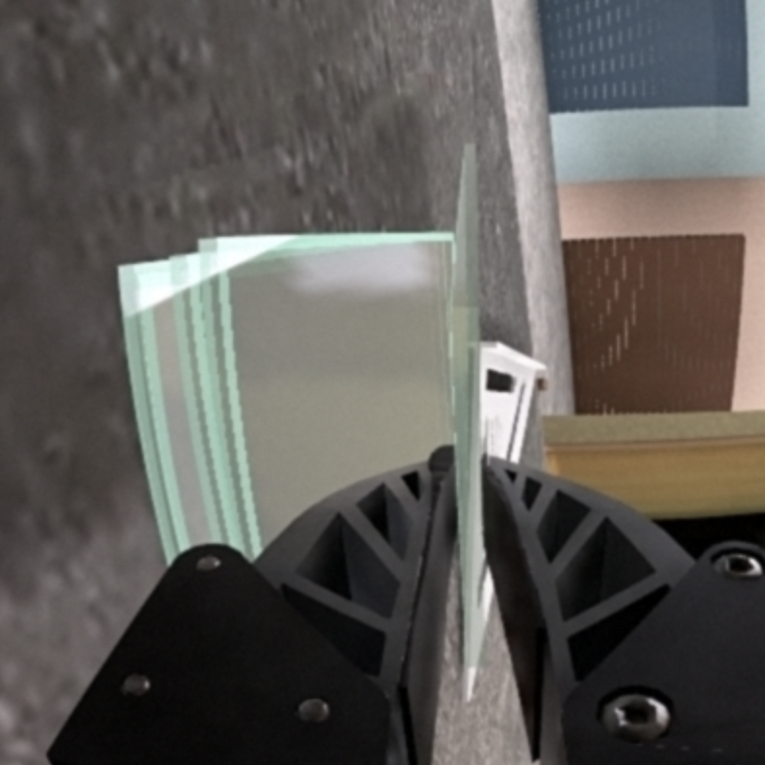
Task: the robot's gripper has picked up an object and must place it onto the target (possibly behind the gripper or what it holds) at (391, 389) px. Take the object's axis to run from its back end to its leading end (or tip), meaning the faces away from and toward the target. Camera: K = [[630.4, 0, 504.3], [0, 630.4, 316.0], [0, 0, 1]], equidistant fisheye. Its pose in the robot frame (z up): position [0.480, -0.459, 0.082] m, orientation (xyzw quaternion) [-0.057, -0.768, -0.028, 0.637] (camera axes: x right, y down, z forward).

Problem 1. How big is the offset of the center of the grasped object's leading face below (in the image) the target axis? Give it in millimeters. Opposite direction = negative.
-13.1
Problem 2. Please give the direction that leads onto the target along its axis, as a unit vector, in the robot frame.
[0.00, 0.00, -1.00]
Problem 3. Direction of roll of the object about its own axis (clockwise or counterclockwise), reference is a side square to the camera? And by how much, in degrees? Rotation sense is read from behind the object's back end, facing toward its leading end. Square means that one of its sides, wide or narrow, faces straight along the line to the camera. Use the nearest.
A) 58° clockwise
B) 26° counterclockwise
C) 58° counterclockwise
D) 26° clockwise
B
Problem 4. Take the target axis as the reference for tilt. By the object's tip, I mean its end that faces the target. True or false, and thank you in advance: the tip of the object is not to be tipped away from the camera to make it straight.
False
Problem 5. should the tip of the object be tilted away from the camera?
yes
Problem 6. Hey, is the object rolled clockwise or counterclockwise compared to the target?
counterclockwise
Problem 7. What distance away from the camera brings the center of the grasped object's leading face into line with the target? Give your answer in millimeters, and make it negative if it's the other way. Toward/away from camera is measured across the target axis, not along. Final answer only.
0.0
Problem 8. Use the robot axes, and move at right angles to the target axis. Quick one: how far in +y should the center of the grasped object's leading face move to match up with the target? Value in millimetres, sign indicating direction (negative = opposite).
12.9
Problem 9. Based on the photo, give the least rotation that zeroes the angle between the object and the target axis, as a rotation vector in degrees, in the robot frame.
[3, 13, 0]
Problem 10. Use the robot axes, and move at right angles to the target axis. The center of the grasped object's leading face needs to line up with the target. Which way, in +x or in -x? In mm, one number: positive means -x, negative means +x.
-2.6
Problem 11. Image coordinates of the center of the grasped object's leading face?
(463, 341)
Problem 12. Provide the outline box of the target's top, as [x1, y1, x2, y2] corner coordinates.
[207, 231, 467, 691]
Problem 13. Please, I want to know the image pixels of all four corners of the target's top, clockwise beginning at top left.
(207, 231), (453, 232), (467, 449), (284, 691)
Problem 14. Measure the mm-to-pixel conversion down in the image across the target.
3.5
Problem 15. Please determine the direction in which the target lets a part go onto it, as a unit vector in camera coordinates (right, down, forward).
[-0.98, 0.03, 0.19]
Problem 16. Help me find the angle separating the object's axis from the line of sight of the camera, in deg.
89
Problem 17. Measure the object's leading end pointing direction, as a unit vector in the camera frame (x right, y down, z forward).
[-1.00, 0.01, -0.05]
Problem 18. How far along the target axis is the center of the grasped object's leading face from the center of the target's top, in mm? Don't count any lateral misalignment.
21.3 mm
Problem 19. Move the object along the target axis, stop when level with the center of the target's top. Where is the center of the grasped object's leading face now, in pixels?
(391, 343)
